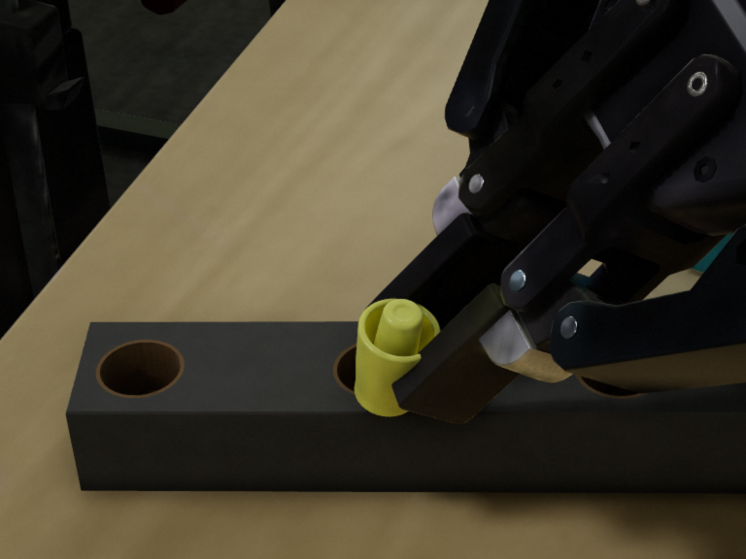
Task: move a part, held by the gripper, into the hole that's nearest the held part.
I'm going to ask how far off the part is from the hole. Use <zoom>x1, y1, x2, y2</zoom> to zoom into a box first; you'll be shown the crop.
<zoom>240, 210, 550, 520</zoom>
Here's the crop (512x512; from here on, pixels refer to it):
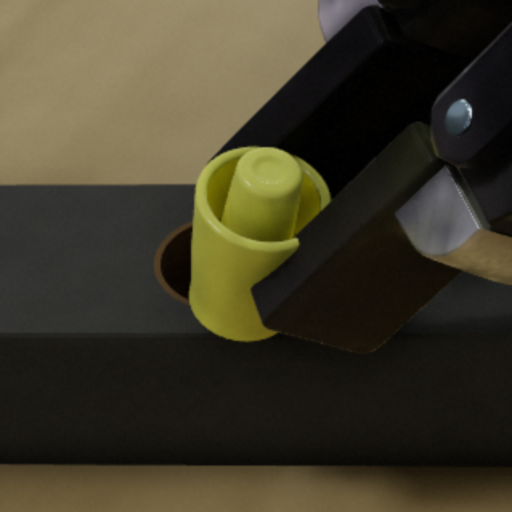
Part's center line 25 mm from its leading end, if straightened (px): (234, 162)
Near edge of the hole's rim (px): (229, 306)
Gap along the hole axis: 0.0044 m
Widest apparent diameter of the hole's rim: 135 px
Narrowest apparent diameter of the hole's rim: 88 px
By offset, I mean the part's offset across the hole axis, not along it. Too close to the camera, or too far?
Too close.
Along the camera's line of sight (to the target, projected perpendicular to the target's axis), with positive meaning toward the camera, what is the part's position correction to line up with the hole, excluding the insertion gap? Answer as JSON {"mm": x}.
{"mm": -13.4}
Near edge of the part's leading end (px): (241, 341)
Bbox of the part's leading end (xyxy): [189, 258, 292, 341]
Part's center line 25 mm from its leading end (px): (266, 184)
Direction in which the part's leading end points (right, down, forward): [-0.13, 0.66, 0.73]
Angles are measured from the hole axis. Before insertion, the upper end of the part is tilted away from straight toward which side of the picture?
Right
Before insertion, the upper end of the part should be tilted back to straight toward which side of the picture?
Left
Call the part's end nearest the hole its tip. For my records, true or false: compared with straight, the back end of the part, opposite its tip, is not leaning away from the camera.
True
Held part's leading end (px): (241, 299)
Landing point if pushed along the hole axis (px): (242, 323)
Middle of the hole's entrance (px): (227, 261)
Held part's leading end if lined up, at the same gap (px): (226, 238)
